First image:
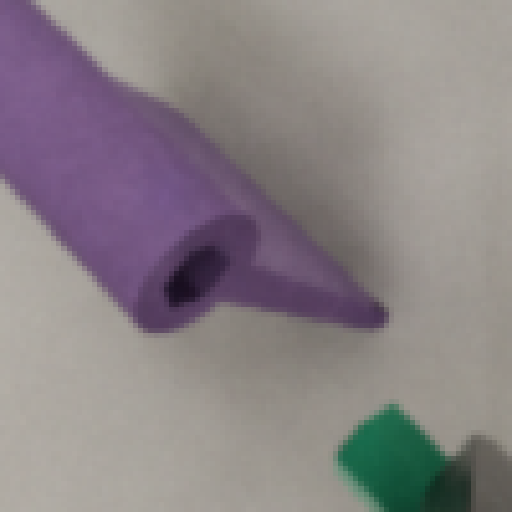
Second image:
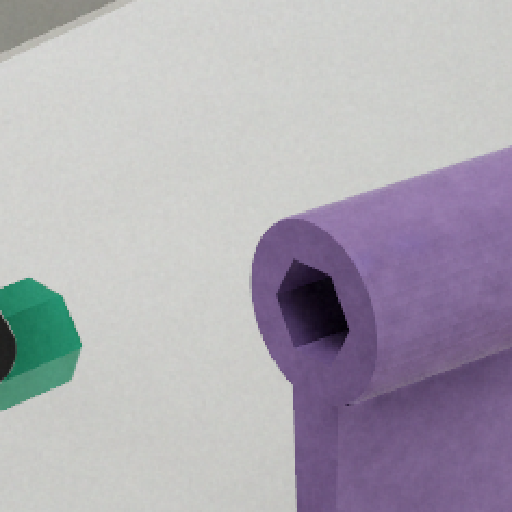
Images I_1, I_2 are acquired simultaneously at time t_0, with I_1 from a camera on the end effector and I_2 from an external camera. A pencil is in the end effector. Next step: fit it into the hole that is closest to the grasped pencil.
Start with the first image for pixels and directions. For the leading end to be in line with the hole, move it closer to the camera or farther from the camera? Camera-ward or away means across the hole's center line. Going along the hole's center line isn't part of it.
Farther

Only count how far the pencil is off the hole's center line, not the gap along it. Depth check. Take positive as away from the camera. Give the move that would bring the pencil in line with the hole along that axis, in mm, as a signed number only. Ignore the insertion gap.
+8.0

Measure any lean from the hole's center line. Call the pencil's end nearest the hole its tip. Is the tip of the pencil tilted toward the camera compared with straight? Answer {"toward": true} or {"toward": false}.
{"toward": true}

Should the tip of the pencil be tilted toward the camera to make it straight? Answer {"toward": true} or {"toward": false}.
{"toward": false}
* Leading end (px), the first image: (362, 435)
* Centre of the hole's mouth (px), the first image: (198, 274)
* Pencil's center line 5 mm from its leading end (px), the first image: (401, 476)
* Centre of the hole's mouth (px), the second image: (312, 312)
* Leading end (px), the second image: (54, 326)
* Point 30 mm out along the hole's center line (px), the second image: (7, 416)
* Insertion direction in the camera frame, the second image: [0.85, -0.23, 0.48]
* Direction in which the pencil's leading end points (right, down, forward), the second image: [0.85, -0.32, 0.41]
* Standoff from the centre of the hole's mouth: 27.2 mm
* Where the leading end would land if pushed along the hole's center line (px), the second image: (334, 236)
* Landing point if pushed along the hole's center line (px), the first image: (175, 242)

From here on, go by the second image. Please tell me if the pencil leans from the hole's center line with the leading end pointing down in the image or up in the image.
Up

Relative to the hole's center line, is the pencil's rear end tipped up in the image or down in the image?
Down
